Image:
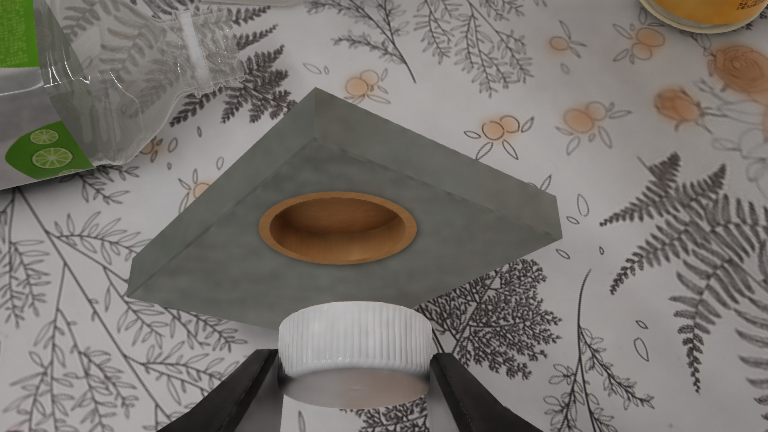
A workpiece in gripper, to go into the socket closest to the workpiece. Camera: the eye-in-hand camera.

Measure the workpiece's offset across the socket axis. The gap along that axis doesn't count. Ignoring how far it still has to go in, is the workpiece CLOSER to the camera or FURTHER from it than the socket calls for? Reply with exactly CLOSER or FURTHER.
CLOSER

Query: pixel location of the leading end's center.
x=355, y=330

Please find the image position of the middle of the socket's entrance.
x=338, y=231

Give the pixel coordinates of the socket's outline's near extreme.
x=337, y=197

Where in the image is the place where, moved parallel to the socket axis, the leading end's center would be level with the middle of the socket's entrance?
x=355, y=215
